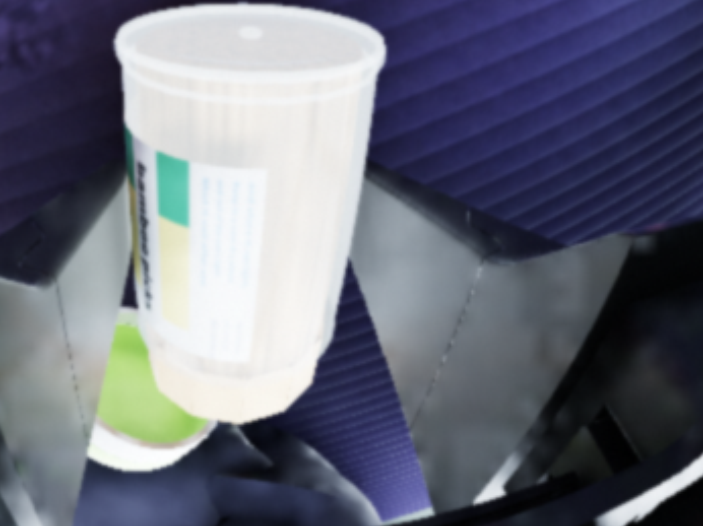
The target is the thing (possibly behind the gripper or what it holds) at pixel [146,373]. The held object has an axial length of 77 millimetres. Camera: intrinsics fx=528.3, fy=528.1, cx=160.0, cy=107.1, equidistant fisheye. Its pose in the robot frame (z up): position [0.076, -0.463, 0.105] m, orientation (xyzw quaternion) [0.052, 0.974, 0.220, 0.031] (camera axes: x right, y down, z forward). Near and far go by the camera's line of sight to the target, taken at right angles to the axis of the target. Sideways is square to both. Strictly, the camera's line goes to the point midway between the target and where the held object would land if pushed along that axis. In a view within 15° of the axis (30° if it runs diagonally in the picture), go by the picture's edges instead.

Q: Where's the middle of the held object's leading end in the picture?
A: (232, 356)
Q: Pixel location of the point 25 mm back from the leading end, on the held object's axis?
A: (239, 278)
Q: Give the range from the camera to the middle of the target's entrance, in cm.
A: 14.1 cm
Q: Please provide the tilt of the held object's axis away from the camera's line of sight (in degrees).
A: 41°
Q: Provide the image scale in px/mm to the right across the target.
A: 3.8
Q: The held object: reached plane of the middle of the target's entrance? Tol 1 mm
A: no
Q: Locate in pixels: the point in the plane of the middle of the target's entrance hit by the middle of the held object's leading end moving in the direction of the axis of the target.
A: (193, 398)
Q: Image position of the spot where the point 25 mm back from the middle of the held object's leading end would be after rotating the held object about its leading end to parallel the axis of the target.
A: (291, 289)
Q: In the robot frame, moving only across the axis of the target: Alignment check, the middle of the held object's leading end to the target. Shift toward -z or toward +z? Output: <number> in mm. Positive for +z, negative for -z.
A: -3.8
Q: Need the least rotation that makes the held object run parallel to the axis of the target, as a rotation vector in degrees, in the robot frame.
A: [-3, 2, -27]
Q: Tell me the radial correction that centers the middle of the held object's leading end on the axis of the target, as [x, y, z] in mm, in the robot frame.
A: [11.3, -6.9, -3.8]
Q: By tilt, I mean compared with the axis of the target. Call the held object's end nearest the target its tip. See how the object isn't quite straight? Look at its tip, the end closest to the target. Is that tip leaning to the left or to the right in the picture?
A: Right
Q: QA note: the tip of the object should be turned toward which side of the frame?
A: Left
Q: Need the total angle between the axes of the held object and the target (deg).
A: 27°
